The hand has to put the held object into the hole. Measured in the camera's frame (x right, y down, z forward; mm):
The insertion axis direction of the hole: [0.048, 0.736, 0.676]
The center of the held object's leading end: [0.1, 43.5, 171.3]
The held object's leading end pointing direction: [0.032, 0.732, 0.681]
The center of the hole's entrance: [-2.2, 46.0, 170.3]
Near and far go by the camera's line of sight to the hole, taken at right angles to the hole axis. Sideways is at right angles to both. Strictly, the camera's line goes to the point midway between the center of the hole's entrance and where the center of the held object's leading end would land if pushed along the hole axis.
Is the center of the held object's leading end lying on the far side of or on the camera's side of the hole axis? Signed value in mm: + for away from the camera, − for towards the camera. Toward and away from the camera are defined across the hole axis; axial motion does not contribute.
+2.2
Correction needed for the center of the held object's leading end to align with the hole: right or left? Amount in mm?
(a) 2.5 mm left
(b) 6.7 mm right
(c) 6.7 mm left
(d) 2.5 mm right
a
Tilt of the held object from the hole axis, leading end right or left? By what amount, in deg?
left, 1°
